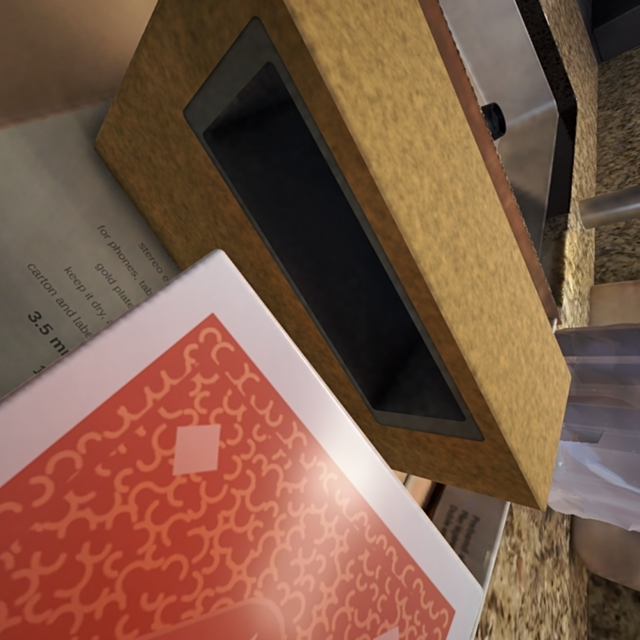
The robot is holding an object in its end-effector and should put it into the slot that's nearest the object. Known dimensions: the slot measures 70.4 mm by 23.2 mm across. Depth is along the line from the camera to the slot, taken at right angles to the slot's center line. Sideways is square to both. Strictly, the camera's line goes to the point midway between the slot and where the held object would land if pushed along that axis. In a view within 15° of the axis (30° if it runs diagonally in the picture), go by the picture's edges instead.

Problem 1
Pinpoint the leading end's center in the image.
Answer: [332, 433]

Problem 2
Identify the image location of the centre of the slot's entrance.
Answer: [336, 280]

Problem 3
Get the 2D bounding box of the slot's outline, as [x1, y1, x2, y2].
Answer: [201, 56, 468, 422]

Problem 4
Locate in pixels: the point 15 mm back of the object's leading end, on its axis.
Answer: [268, 524]

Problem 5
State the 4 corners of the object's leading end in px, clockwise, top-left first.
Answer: [179, 276], [222, 243], [487, 590], [397, 544]

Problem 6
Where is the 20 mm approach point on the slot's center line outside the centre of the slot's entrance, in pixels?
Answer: [268, 350]

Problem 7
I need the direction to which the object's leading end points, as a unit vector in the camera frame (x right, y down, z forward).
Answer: [0.60, -0.58, 0.55]

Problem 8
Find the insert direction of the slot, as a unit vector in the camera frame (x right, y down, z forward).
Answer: [0.57, -0.55, 0.61]

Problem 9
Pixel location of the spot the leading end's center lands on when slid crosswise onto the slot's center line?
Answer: [262, 355]

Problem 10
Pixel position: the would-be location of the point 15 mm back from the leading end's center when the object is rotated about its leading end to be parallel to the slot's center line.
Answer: [271, 524]

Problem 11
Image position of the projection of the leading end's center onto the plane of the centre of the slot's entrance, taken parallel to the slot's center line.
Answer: [392, 344]

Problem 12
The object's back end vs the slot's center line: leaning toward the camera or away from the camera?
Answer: Away

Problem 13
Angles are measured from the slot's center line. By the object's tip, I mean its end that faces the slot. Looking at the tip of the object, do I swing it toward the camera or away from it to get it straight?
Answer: Away

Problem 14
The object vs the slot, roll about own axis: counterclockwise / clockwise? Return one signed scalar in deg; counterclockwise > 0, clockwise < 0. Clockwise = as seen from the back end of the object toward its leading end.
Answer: 5

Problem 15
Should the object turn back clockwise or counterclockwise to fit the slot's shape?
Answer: clockwise

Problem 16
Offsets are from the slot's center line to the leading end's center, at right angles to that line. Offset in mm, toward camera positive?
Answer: -4.4 mm

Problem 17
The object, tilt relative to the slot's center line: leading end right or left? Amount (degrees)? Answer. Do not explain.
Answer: 1° right

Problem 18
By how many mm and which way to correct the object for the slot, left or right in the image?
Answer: 15.7 mm left

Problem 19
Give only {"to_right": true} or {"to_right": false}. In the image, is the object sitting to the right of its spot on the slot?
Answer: {"to_right": true}
